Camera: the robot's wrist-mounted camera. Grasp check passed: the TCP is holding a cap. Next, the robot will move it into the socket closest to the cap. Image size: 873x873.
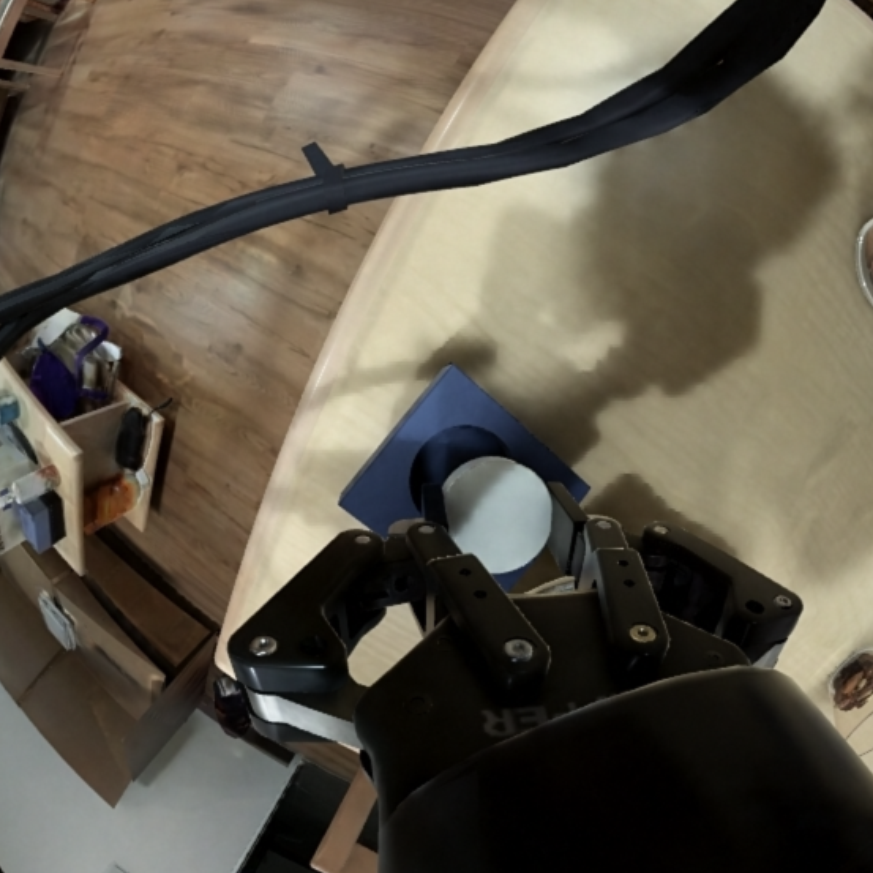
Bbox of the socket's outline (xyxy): [409, 425, 517, 533]
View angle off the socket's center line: 17°

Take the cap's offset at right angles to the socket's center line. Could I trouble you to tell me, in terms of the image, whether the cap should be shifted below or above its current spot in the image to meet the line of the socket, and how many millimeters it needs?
Above, 11.8 mm
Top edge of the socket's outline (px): (465, 425)
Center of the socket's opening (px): (464, 480)
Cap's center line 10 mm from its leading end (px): (494, 515)
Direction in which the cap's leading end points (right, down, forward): [-0.03, -0.02, 1.00]
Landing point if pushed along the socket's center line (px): (487, 507)
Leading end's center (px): (490, 510)

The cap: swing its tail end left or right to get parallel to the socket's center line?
Right
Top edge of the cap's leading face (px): (490, 456)
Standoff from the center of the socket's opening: 4.4 mm
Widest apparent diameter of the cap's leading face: 108 px
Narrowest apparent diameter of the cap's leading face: 102 px

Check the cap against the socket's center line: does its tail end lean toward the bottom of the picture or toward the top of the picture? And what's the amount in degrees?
Up, 3°

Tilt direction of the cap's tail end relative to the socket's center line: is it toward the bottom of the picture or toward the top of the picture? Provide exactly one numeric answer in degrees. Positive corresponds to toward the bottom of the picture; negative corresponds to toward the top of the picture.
-3
